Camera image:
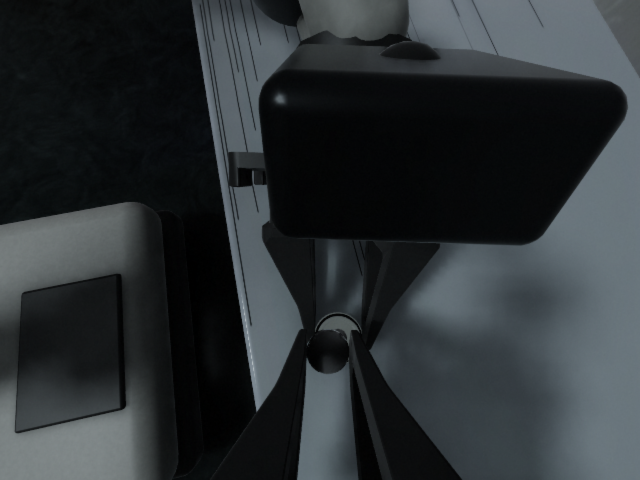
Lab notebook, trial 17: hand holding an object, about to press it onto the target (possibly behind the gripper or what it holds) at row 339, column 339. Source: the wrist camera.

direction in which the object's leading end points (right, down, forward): [-0.01, 0.11, 0.99]
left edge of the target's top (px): [317, 339]
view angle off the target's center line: 8°
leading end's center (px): [327, 350]
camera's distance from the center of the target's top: 16.6 cm
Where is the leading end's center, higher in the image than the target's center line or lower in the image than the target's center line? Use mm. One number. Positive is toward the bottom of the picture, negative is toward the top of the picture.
1.9
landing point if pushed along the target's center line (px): [325, 342]
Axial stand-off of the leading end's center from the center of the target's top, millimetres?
Hard to tell when looking along the axis: probably 13 to 30 mm. A side view would help.
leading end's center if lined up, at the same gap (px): [343, 345]
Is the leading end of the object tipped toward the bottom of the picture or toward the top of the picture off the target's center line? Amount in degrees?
Unclear from this view: probably between 14° up and 26° down. I'd look again from closer, or from another side.
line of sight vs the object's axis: 16°
